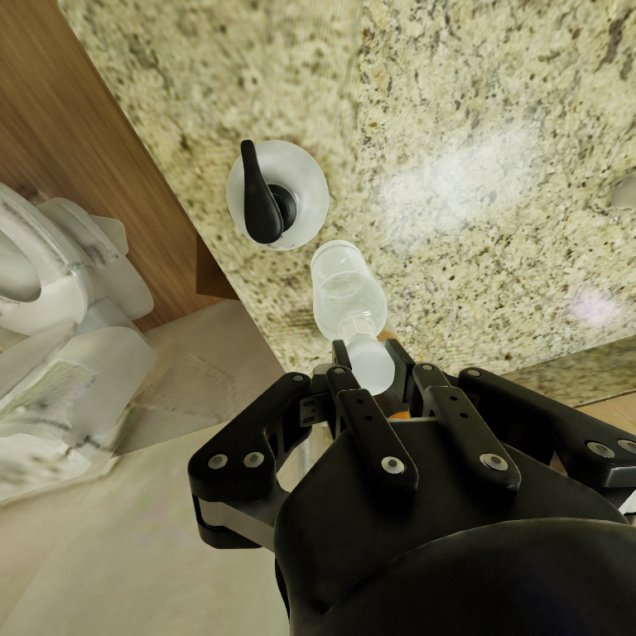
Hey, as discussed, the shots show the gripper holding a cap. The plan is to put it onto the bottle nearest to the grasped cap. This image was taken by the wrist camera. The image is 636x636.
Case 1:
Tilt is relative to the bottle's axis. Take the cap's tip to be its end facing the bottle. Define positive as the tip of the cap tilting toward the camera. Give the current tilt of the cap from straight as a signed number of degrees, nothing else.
-12
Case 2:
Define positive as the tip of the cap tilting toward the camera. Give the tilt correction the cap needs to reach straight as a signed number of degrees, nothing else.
12
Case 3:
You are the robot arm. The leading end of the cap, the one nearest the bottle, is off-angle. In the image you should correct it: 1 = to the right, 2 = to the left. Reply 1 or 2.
1
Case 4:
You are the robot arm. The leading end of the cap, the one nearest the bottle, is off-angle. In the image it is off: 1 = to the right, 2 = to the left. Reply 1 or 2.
2
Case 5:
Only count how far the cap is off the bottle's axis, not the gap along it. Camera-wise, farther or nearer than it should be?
Nearer
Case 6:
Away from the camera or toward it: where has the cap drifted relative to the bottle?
Toward it
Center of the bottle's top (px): (360, 345)
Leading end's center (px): (364, 359)
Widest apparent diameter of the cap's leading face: 47 px
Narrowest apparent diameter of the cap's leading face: 42 px
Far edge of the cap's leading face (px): (370, 378)
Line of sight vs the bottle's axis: 38 deg
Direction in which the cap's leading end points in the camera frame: [-0.04, -0.32, 0.95]
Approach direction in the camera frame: [-0.04, -0.51, 0.86]
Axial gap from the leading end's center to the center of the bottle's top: 16.4 mm
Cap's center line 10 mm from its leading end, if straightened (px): (367, 370)
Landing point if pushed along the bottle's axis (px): (359, 343)
